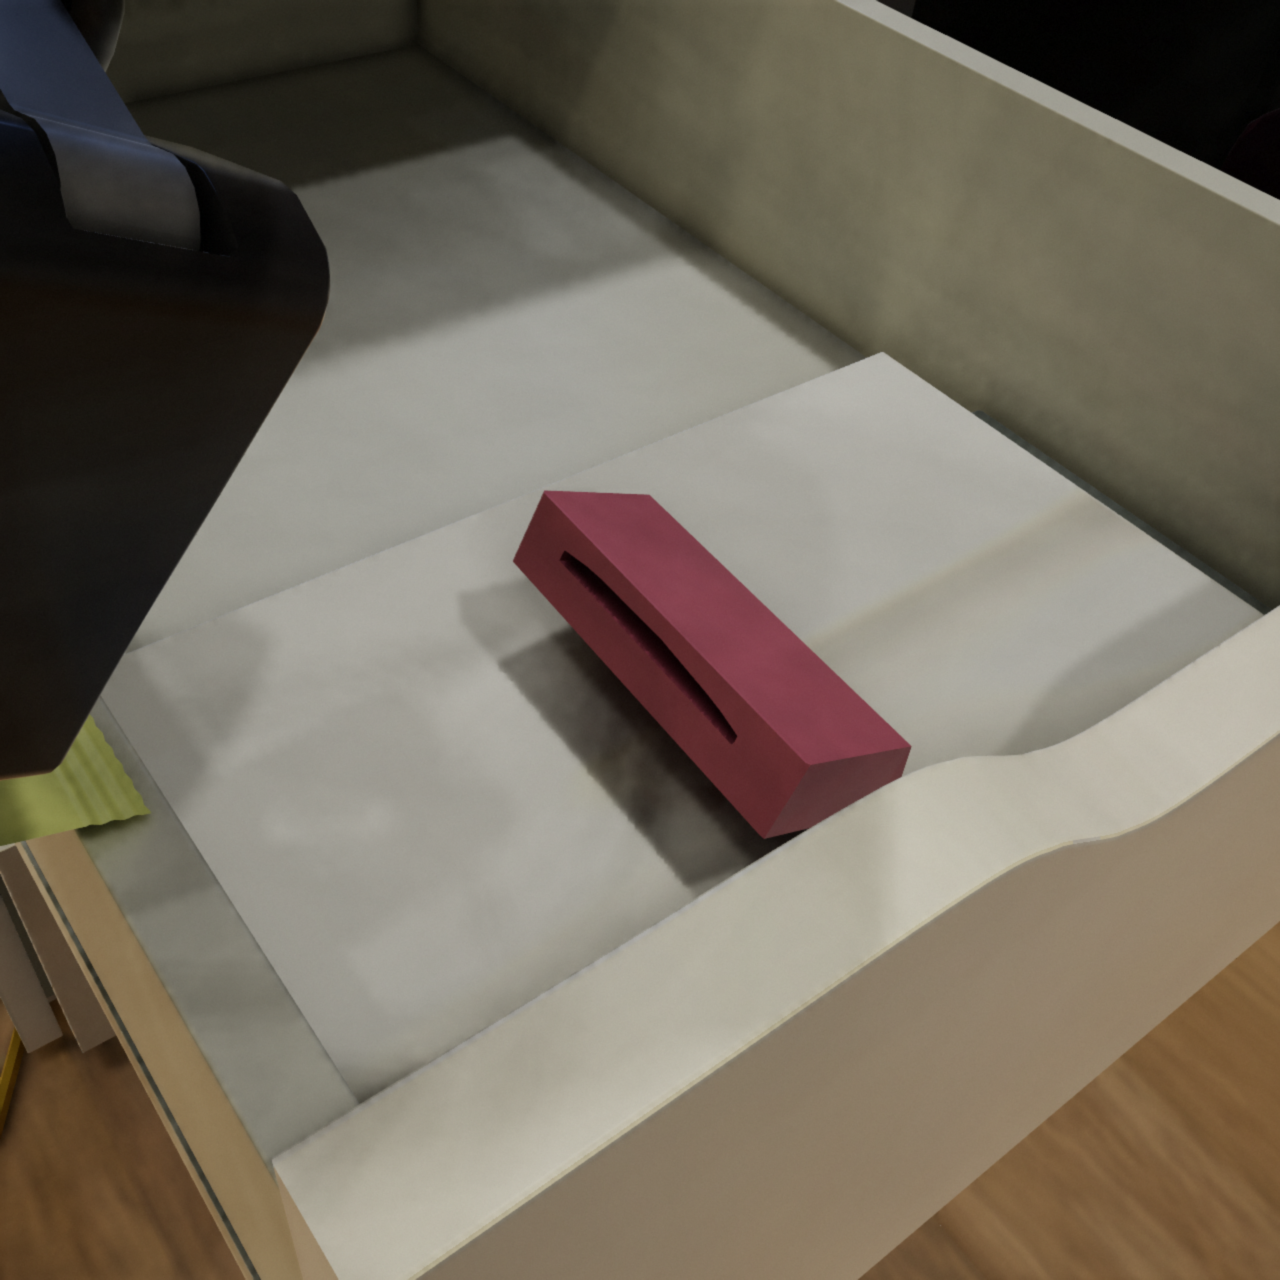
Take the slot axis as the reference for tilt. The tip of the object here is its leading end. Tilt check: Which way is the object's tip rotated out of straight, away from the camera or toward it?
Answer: The tip is rotated 3° away from the camera.

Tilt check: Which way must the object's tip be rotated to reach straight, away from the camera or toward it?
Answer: The tip must be rotated 3° toward the camera.

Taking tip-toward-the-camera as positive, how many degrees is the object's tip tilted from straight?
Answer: -3 degrees
